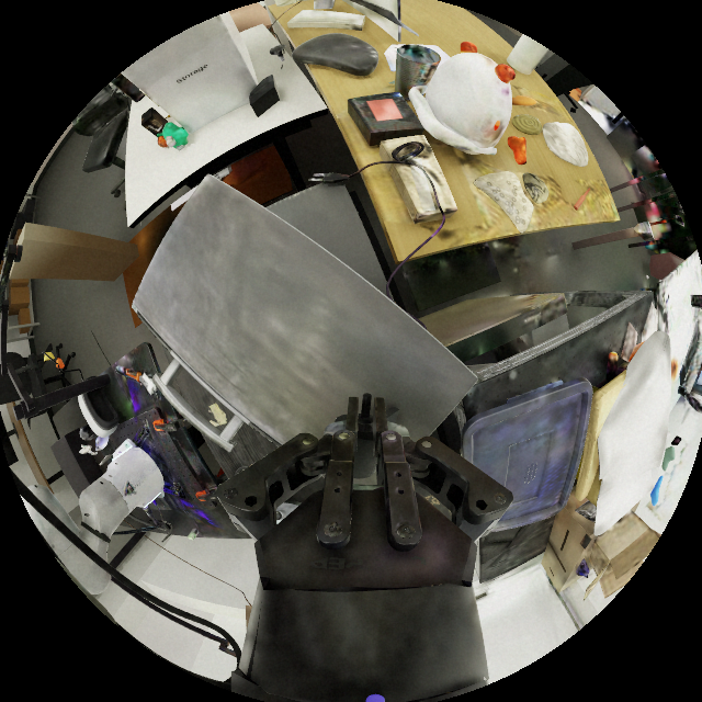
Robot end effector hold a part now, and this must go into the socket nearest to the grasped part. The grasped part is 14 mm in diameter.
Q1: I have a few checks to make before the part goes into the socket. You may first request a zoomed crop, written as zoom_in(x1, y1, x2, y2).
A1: zoom_in(320, 370, 430, 480)
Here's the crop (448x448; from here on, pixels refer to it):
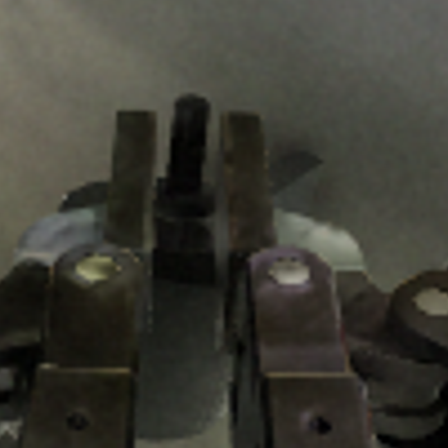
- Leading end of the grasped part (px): (179, 215)
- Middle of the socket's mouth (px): (170, 228)
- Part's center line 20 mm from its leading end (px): (191, 108)
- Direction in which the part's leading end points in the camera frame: [-0.08, 0.98, 0.17]
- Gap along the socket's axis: 8.1 mm
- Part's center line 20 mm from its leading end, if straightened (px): (209, 110)
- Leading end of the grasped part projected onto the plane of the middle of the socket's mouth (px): (168, 255)
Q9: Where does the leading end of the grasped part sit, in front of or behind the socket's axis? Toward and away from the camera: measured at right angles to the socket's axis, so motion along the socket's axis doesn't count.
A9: In front
